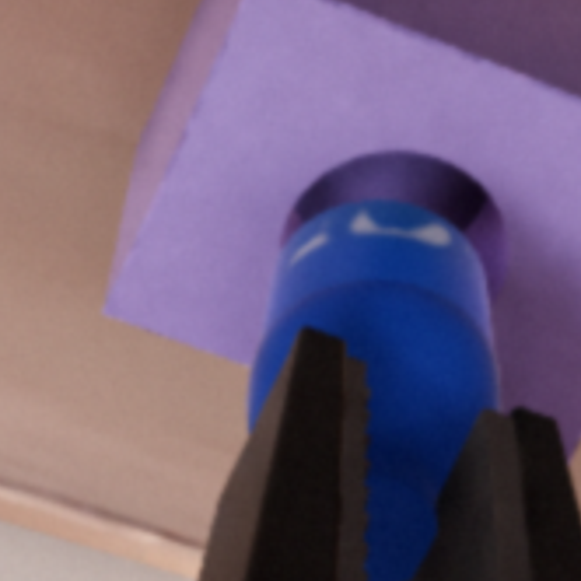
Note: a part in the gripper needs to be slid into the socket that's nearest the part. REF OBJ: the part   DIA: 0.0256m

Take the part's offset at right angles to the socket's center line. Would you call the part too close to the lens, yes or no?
Yes
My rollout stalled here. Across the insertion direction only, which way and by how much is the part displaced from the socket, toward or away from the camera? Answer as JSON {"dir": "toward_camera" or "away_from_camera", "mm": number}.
{"dir": "toward_camera", "mm": 5.4}
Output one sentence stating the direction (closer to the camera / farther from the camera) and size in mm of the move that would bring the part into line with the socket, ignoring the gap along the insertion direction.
Move it 5.4 mm farther from the camera.
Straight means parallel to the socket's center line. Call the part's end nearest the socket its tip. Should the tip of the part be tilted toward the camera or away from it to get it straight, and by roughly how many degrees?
Away from the camera, 5.2°
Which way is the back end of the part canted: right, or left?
It's canted left.
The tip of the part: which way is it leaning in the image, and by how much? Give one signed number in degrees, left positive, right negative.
-2.5°
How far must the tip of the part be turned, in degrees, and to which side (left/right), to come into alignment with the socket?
2.5 degrees, left
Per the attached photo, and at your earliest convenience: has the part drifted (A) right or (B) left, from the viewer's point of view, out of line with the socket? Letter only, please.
B
